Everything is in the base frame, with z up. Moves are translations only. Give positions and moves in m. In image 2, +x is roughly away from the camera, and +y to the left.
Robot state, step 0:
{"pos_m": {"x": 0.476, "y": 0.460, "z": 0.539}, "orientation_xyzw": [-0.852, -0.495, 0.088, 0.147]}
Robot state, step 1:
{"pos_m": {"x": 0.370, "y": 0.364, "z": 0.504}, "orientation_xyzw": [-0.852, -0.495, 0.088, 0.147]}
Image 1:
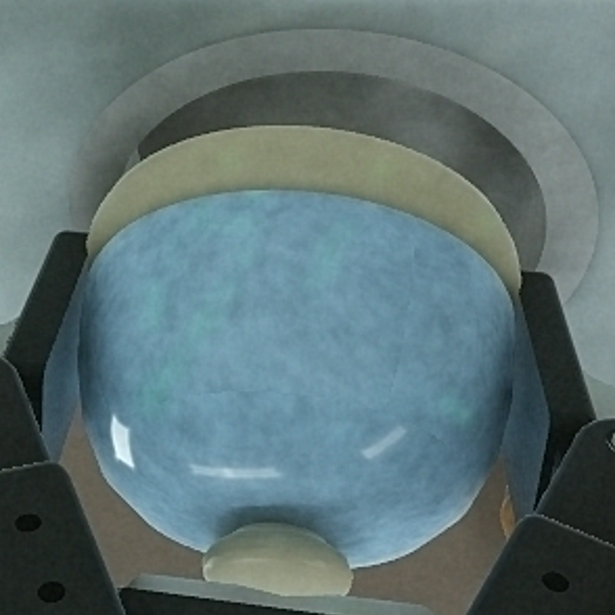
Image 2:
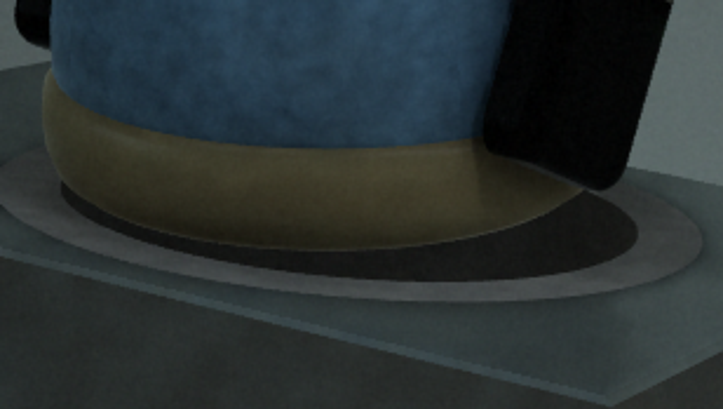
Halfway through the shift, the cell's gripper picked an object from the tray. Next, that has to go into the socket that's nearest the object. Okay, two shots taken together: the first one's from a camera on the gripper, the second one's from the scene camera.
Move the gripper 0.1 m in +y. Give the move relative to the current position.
{"x": 0.000, "y": 0.100, "z": 0.000}

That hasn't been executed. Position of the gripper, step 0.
{"x": 0.476, "y": 0.460, "z": 0.539}

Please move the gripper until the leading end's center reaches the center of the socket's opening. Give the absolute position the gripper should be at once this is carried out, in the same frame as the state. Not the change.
{"x": 0.368, "y": 0.361, "z": 0.500}
